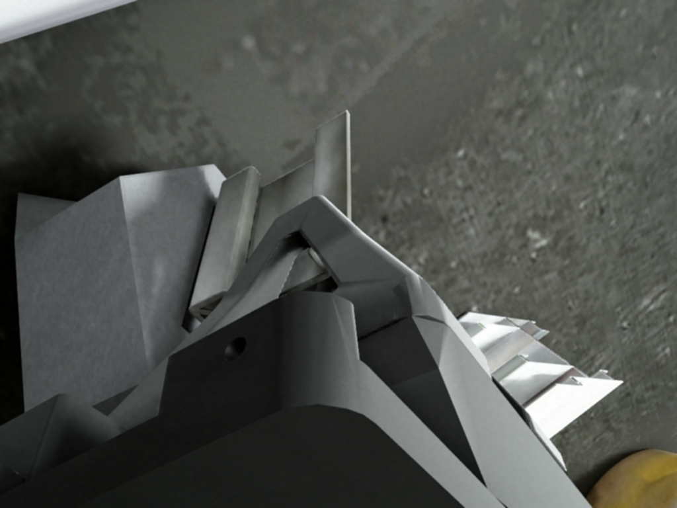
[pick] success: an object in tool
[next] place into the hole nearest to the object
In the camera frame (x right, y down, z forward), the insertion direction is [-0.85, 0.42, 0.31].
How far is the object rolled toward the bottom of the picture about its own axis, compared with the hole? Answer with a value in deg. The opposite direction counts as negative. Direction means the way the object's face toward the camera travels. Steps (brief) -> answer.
Across its leading end, its midline runs from [204, 238] to [300, 335]
Matched to the hole, that would run from [205, 237] to [300, 337]
So it's rolled about 2° toward the bottom of the picture
Answer: 2
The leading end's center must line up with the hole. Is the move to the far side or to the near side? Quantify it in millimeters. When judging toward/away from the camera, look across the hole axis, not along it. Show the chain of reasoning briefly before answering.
Leading end at [255, 290], hole at [248, 309]
Gap along the axis ≈ 7.4 mm
Pushed straight in, it lands at [236, 299]
Its miss has a component of 6.5 px to the near side
Scale that way ≈ 1.51 px/mm
Offset = 6.5 / 1.51 = 4.3 mm
Answer: Far side, 4.3 mm
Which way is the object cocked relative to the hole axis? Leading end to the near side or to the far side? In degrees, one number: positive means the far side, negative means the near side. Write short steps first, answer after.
Leading end at [255, 290]
30 mm back along its center line: [337, 250]
If it were straight, that would be at [338, 249]
The difference has a component of 1.3 px to the near side
At about 1.06 px/mm, that's 1.3 / 1.06 = 1.2 mm
Its back end leans asin(1.2 / 30) = 2° that way, so its leading end points to the far side
Answer: 2
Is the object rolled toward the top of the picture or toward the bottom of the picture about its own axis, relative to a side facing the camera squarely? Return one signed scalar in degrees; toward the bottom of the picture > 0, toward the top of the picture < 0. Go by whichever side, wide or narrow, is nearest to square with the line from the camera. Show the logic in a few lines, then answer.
Across its leading end, its midline runs from [204, 238] to [300, 335]
Square to the camera, that would run from [221, 219] to [289, 360]
So it's rolled about 35° toward the bottom of the picture
Answer: 35
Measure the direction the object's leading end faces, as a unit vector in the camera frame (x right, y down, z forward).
[-0.84, 0.41, 0.35]
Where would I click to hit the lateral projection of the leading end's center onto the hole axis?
[267, 300]
